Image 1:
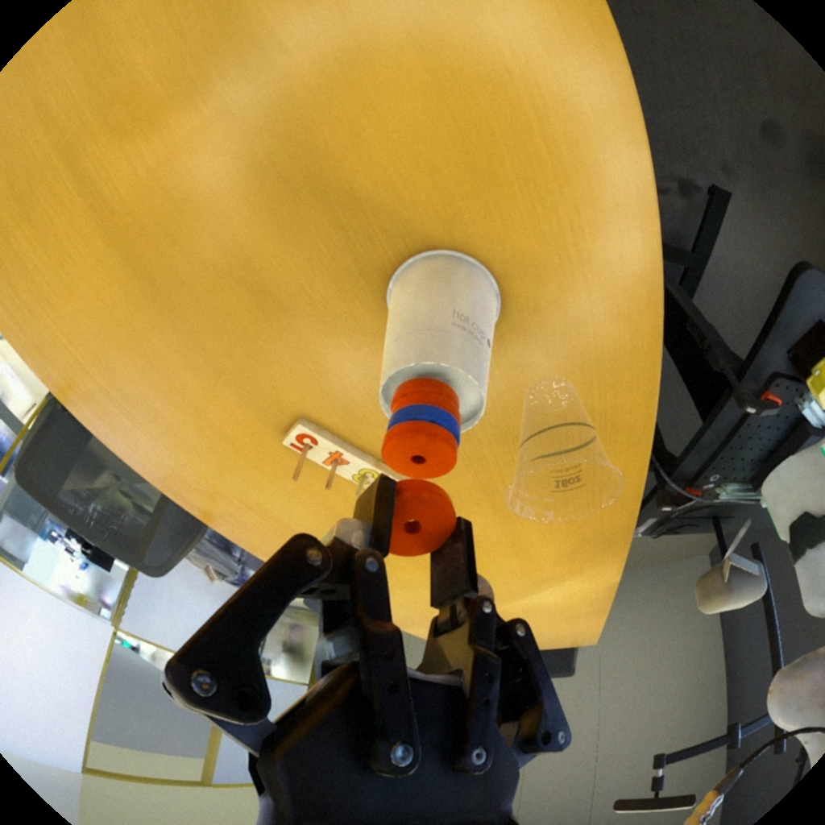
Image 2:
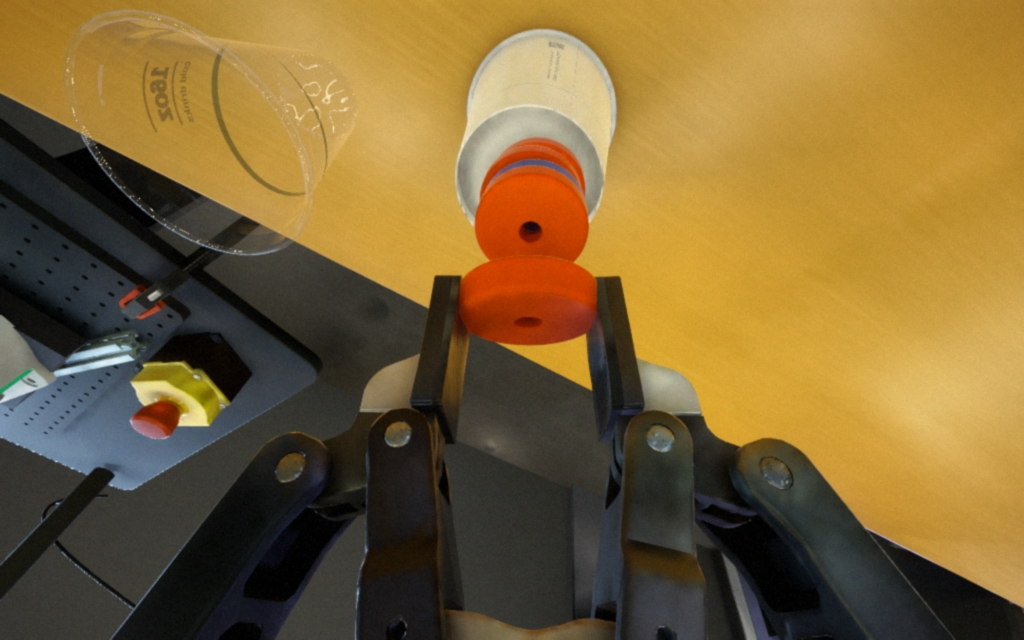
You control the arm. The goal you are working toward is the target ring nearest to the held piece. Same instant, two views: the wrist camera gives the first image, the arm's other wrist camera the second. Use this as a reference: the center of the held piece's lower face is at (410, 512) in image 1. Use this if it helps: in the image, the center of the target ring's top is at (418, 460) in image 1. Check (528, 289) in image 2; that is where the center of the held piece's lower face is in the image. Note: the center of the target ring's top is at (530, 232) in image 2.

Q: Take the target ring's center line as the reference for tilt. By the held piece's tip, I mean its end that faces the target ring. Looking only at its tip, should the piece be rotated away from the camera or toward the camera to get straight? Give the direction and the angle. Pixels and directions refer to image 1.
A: Toward the camera, 26°
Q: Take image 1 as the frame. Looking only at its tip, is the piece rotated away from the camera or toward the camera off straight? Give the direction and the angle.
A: Away from the camera, 26°
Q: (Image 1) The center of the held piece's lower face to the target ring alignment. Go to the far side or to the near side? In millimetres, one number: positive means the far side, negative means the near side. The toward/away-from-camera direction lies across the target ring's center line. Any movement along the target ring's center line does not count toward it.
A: 2.3
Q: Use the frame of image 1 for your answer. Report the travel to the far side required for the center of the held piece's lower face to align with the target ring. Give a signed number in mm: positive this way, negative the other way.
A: 2.3
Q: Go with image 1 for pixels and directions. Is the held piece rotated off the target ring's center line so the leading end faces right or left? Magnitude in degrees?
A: 11° left
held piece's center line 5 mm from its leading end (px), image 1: (411, 519)
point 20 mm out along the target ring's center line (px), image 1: (413, 495)
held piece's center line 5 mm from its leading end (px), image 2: (528, 306)
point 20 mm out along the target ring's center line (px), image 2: (526, 264)
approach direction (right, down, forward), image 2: [0.10, -0.63, 0.77]
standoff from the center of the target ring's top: 29.8 mm
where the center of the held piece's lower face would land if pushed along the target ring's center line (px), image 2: (534, 237)
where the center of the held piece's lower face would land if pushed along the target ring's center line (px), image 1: (418, 457)
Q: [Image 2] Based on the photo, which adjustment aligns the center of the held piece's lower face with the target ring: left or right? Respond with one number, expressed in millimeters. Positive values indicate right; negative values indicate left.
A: -1.6
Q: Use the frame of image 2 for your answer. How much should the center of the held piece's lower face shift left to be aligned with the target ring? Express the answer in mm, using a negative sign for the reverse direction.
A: 1.6
